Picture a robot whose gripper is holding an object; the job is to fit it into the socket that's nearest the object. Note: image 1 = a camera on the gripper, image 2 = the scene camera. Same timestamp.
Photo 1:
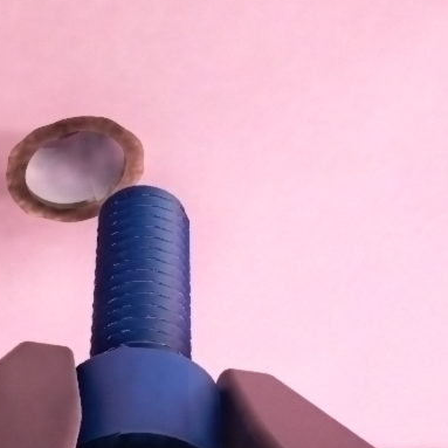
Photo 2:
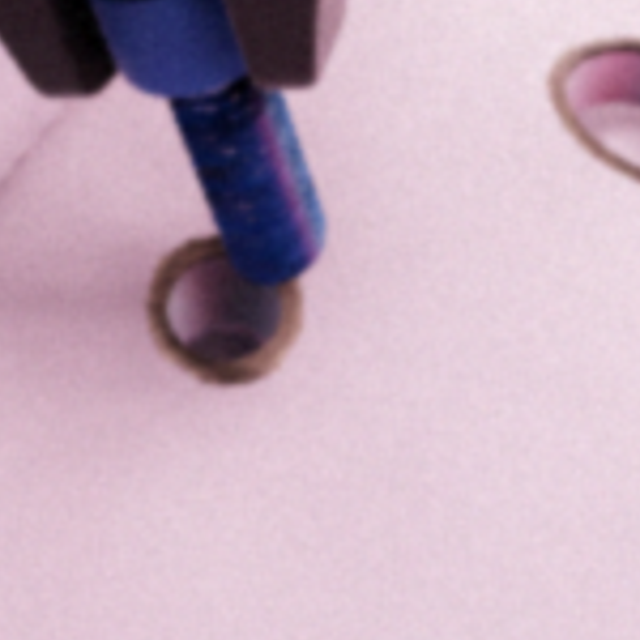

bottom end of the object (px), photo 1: x=143, y=219
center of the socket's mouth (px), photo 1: x=76, y=170
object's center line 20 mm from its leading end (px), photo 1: x=139, y=398
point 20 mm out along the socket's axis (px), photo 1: x=130, y=333
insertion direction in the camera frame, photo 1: [-0.29, -0.68, 0.68]
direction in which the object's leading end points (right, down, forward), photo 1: [-0.02, -0.69, 0.73]
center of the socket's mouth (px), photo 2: x=224, y=303
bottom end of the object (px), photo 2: x=279, y=242
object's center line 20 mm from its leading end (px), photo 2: x=202, y=35
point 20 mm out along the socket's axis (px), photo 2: x=218, y=111
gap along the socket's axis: 7.4 mm
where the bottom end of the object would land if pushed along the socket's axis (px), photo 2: x=278, y=308
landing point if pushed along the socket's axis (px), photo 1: x=123, y=164
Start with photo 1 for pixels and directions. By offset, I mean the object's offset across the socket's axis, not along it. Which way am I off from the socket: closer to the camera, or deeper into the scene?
Deeper into the scene.
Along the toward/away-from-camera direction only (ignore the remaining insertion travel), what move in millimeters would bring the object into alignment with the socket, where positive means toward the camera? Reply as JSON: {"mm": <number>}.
{"mm": 1.2}
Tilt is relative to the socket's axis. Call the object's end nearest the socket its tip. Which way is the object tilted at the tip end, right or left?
Right
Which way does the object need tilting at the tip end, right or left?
Left
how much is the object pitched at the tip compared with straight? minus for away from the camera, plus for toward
-5°
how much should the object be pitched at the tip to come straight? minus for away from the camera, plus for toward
+5°
